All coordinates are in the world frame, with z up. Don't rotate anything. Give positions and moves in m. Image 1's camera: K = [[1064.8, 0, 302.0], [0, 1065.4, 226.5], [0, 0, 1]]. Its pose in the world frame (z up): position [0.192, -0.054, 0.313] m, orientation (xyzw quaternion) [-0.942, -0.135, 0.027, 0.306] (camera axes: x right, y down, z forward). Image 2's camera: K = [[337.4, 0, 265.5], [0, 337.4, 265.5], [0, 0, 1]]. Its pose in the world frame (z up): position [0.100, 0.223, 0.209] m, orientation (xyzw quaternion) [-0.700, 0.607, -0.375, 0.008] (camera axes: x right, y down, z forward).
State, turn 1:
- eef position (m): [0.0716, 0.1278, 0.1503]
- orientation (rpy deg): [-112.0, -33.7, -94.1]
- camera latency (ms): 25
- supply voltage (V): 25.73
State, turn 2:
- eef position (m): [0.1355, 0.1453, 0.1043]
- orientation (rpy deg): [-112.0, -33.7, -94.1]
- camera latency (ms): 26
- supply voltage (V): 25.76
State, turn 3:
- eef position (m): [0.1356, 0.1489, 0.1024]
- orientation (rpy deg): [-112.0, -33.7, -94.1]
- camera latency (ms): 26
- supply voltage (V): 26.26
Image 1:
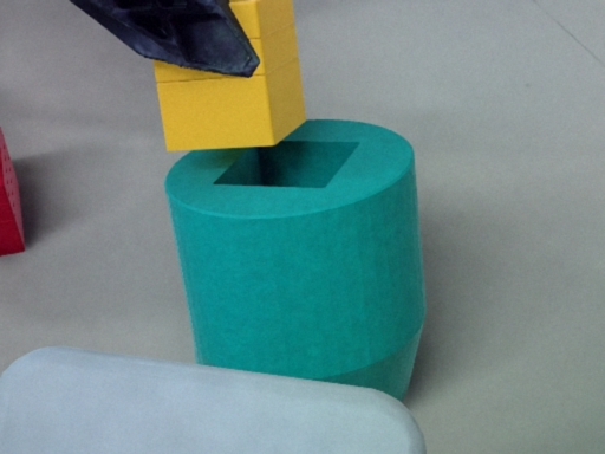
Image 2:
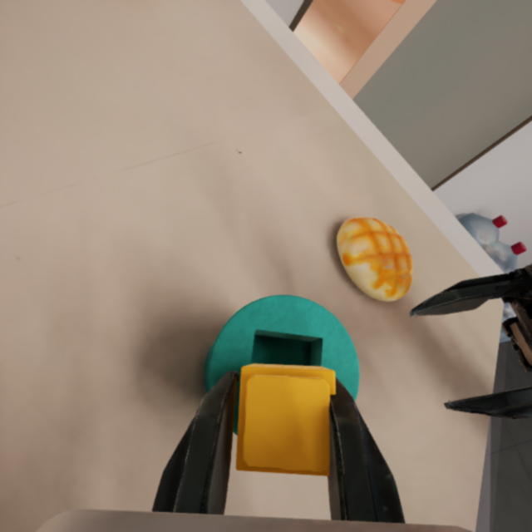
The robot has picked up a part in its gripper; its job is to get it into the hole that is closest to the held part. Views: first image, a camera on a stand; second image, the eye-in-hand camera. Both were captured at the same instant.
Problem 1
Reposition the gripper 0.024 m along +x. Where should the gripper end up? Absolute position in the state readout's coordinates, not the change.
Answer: [0.1596, 0.1489, 0.1024]

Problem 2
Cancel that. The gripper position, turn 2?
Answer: [0.1355, 0.1453, 0.1043]
